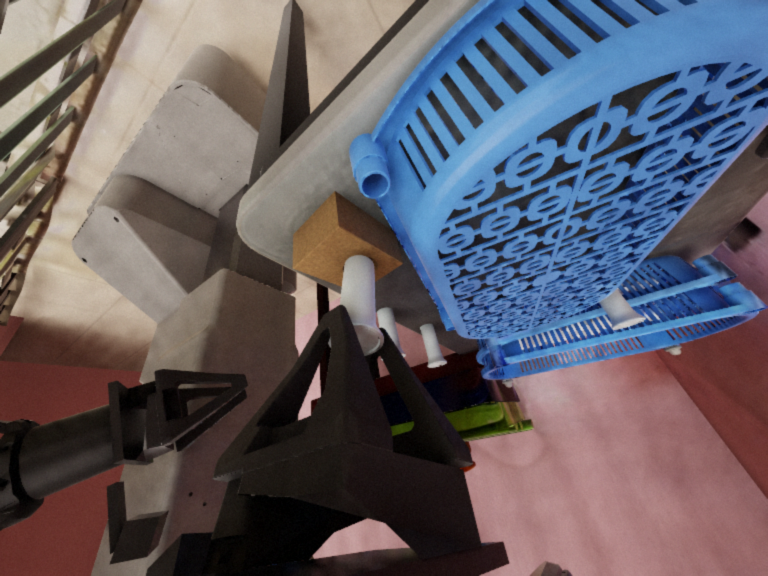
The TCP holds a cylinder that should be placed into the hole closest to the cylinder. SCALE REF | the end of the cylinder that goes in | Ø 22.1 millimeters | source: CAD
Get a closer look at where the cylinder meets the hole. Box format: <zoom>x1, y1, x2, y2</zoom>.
<zoom>260, 230, 420, 390</zoom>
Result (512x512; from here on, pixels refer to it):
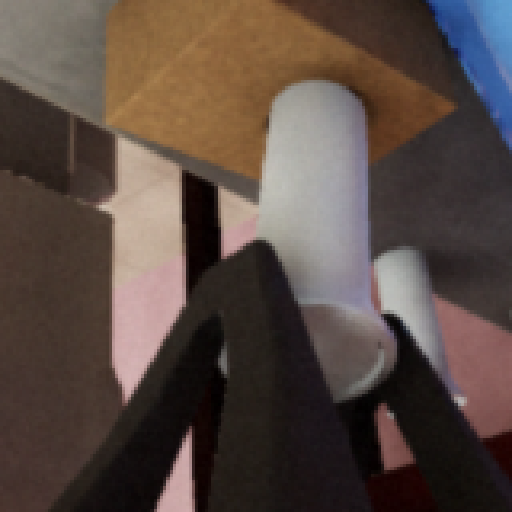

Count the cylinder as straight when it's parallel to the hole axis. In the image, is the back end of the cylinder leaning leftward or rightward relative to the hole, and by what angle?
Leftward, 7°

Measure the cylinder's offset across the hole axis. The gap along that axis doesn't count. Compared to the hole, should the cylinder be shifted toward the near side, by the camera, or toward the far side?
Toward the far side, 8.6 mm.

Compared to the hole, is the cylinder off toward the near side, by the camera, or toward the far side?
Toward the near side, 8.6 mm.

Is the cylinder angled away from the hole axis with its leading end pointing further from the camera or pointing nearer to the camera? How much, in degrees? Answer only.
Further, 15°
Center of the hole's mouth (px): [322, 122]
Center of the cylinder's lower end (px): [318, 117]
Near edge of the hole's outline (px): [316, 86]
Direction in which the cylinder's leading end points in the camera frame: [-0.04, -0.70, 0.72]
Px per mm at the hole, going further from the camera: 2.4
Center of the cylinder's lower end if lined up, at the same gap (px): [324, 138]
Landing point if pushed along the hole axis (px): [315, 101]
